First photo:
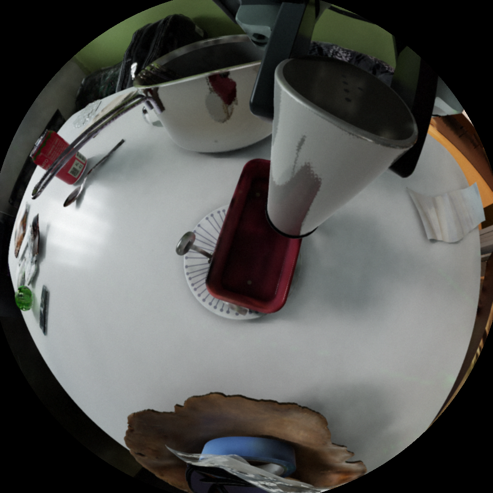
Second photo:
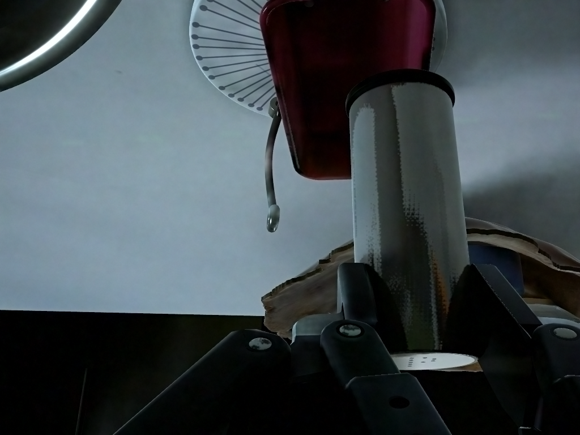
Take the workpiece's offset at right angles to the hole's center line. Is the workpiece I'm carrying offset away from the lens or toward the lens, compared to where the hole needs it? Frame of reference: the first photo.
It's offset away from the lens.

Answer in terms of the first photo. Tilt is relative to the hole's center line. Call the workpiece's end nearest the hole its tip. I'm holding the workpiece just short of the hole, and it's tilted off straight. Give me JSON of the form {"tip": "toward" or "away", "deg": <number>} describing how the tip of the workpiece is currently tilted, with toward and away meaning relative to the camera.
{"tip": "away", "deg": 4}

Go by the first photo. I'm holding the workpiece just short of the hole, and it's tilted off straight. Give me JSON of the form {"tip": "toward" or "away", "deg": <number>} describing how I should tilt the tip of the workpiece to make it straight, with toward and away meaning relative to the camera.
{"tip": "toward", "deg": 4}

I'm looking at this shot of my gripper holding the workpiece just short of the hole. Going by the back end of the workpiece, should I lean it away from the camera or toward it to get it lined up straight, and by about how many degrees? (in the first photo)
Away from the camera, 4°

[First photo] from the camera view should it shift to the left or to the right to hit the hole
to the left

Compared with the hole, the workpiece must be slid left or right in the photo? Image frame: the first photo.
Left

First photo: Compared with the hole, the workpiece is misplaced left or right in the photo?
Right

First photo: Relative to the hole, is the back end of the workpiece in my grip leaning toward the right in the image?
Yes

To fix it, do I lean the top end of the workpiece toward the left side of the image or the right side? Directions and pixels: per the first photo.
Left side
